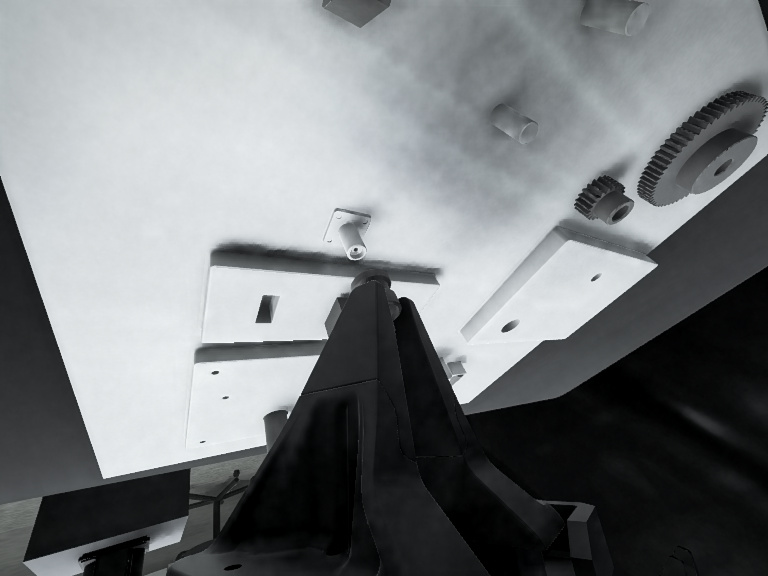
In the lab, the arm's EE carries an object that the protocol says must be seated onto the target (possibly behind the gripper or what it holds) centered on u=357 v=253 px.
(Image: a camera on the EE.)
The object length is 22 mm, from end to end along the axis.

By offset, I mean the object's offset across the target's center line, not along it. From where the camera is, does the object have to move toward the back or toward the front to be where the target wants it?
back

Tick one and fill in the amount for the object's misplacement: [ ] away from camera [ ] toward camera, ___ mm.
Toward camera, 1.7 mm

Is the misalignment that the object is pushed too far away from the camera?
No
